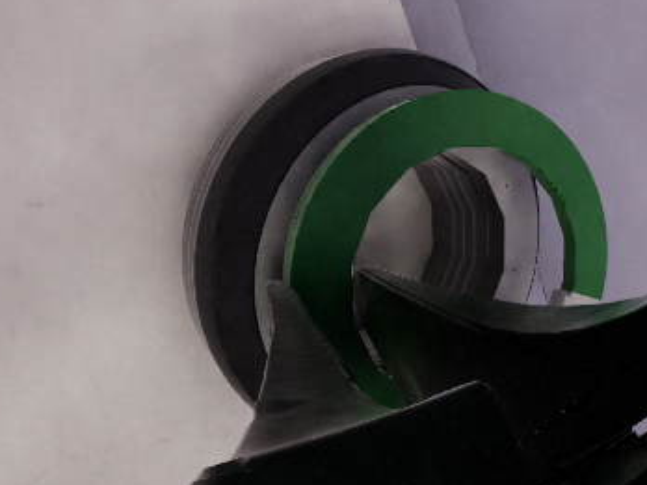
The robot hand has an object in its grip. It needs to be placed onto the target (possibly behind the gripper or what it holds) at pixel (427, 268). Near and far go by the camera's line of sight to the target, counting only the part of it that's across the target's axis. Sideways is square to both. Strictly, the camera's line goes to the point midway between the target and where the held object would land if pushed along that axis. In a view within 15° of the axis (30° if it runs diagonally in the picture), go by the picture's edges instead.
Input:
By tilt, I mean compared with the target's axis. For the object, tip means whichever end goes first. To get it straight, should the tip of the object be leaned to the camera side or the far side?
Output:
Lean it 14.2° to the camera side.
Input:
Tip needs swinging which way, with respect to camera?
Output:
Toward the camera.
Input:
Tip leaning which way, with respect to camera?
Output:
Away from the camera.
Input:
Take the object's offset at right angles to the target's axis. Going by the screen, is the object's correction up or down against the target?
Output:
The correction is down on the screen.
